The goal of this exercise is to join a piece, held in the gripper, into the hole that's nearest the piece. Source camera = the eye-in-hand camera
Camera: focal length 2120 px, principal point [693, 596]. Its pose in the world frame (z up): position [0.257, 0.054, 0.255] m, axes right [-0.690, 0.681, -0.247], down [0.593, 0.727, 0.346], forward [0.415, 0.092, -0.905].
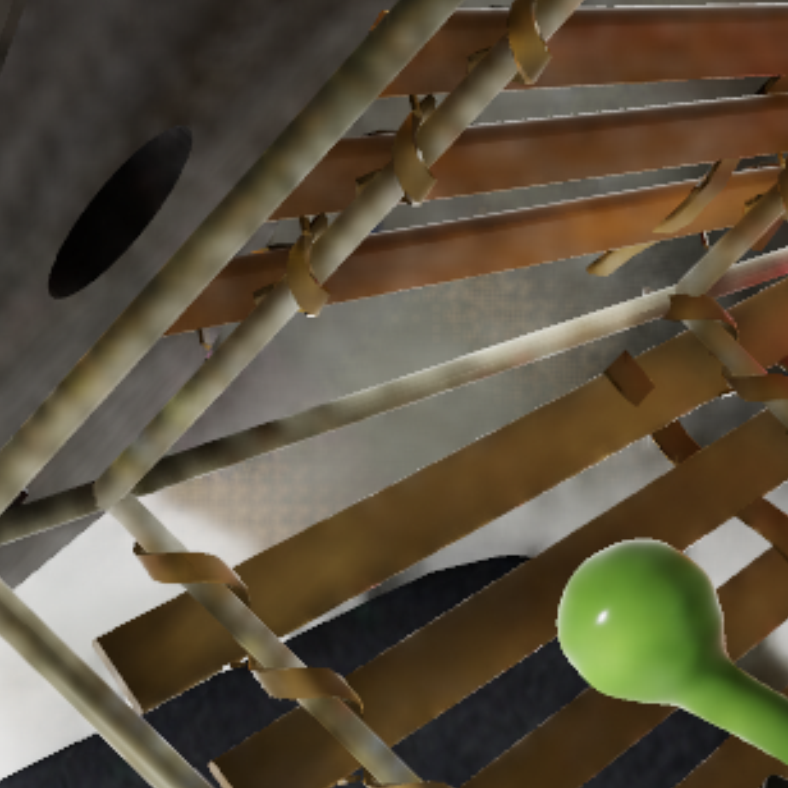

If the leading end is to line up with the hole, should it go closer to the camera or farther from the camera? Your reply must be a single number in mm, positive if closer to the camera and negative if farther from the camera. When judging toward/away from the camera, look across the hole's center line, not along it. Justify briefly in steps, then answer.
Leading end at [579, 566], hole at [121, 213]
Gap along the axis ≈ 54.5 mm
Pushed straight in, it lands at [131, 180]
Its miss has a component of 14.0 px closer to the camera
Scale that way ≈ 3.02 px/mm
Offset = 14.0 / 3.02 = 4.6 mm
Answer: -4.6

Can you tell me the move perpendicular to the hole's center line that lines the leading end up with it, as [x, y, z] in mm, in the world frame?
[4.7, 0.6, -2.8]

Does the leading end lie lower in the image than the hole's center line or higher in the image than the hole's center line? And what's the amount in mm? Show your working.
Leading end at [579, 566], hole at [121, 213]
Gap along the axis ≈ 54.5 mm
Pushed straight in, it lands at [131, 180]
Its miss has a component of 32.1 px up in the image
Scale that way ≈ 10.73 px/mm
Offset = 32.1 / 10.73 = 3.0 mm
Answer: 3.0 mm higher

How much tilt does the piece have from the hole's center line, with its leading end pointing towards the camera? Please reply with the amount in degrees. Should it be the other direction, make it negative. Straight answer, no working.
3

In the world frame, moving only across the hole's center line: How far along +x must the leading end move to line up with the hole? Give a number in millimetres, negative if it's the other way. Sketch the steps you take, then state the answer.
Move down in the image ≈ 3.0 mm, along [0.89, 0.10, 0.45]
Move farther from the camera ≈ 4.6 mm, along [0.45, 0.05, -0.89]
x: 3.0 × 0.89 + 4.6 × 0.45 = 4.7 mm
Answer: 4.7

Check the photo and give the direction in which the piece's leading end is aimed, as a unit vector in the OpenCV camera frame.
[-0.73, -0.67, -0.09]

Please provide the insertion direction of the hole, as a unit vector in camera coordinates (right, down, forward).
[-0.76, -0.65, -0.04]

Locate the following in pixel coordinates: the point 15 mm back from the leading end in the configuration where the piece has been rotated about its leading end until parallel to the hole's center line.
[701, 671]

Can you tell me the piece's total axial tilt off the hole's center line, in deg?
3
